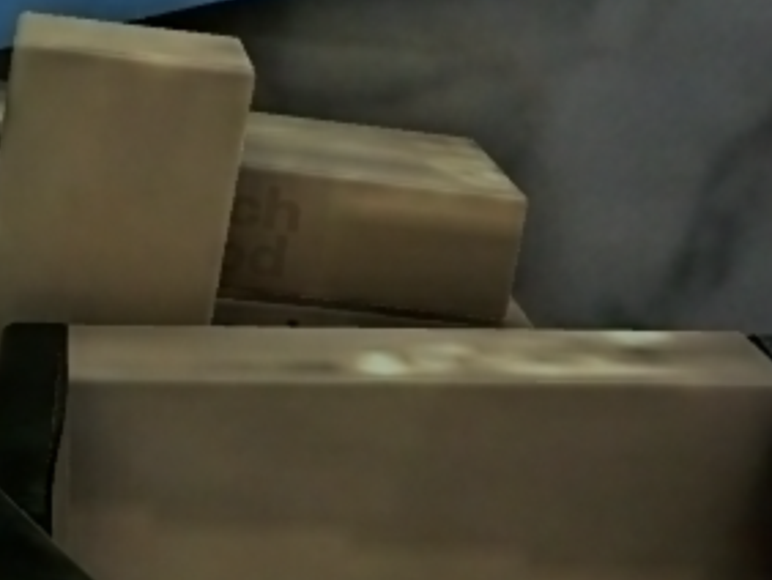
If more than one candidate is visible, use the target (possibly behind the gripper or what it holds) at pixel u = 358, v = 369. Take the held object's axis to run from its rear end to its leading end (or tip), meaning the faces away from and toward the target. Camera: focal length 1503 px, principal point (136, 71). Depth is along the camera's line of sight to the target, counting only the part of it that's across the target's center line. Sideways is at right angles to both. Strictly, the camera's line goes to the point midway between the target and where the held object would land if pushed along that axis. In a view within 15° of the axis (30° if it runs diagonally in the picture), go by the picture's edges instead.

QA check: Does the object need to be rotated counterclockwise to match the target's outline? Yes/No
No
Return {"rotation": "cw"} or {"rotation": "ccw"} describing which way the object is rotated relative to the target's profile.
{"rotation": "ccw"}
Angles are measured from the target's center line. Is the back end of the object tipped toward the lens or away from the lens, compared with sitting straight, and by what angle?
Toward the lens, 4°
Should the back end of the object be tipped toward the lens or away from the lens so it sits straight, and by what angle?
Away from the lens, 4°
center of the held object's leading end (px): (384, 437)
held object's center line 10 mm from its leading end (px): (401, 478)
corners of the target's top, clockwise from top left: (191, 293), (542, 329), (518, 443), (175, 409)
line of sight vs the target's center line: 27°
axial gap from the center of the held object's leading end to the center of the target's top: 17.1 mm
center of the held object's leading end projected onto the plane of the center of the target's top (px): (356, 368)
